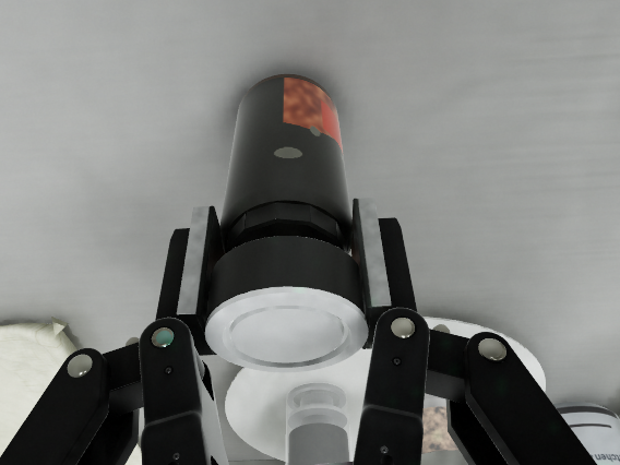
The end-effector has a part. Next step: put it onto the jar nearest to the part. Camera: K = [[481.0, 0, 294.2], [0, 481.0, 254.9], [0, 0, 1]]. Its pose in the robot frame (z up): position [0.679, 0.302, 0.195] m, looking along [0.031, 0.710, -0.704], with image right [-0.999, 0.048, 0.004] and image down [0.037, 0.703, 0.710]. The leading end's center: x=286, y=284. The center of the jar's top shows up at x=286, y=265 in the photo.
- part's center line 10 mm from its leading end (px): x=286, y=315
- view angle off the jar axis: 46°
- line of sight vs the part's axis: 55°
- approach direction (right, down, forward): [0.00, -0.71, 0.70]
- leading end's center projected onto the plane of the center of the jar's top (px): x=286, y=260
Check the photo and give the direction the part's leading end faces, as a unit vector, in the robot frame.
[0.01, -0.11, -0.99]
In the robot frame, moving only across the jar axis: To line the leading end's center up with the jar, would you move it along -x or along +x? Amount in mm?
0 mm
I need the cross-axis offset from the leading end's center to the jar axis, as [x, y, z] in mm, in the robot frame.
[0.2, 1.8, 0.0]
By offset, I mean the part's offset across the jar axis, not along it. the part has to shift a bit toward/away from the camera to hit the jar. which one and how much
away, 2 mm
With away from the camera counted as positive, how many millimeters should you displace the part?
2 mm
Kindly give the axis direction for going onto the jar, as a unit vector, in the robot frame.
[0.00, 0.00, -1.00]
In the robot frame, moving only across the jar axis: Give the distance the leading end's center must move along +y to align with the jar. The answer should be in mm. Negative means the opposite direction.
2
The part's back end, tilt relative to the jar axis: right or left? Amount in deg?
1° right
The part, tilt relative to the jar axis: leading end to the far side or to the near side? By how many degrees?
7° to the near side
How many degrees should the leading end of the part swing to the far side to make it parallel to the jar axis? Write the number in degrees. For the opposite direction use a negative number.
7
